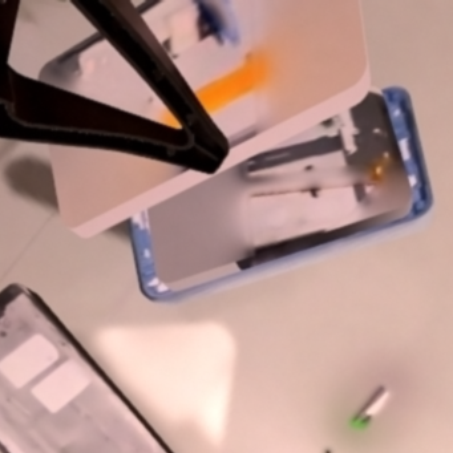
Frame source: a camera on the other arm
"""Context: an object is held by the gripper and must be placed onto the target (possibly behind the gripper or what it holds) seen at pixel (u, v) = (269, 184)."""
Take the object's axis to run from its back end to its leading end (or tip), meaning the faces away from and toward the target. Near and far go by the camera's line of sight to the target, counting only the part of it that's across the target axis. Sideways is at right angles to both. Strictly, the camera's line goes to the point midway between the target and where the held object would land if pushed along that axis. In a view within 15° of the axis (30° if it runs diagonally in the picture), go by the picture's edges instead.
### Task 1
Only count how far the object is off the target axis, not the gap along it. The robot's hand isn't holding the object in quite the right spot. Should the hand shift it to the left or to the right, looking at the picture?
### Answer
It should shift it to the right.
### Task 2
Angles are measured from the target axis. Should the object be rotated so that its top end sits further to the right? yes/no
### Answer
yes
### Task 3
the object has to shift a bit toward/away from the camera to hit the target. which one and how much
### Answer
toward, 8 mm
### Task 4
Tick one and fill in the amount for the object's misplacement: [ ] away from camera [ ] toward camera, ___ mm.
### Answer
Away from camera, 8 mm
